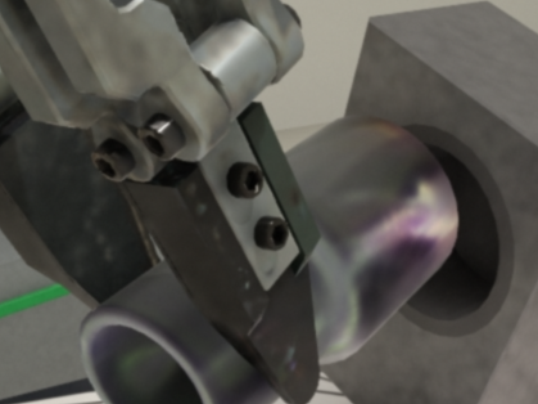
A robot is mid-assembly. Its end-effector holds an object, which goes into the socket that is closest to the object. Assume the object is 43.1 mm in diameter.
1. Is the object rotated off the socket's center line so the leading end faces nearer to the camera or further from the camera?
Further
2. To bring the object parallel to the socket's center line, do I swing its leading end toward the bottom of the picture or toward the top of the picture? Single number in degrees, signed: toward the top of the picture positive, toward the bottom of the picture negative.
-15
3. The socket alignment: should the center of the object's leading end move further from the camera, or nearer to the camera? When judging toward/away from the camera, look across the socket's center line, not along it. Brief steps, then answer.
Leading end at [377, 201], socket at [428, 233]
Gap along the axis ≈ 17.1 mm
Pushed straight in, it lands at [427, 186]
Its miss has a component of 13.7 px nearer to the camera
Scale that way ≈ 2.73 px/mm
Offset = 13.7 / 2.73 = 5.0 mm
=> Further
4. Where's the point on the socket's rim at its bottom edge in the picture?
[456, 320]
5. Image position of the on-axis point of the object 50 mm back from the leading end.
[247, 307]
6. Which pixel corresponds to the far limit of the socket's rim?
[372, 250]
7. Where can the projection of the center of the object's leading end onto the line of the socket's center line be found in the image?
[380, 251]
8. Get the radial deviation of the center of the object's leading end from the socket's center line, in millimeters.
12.6 mm
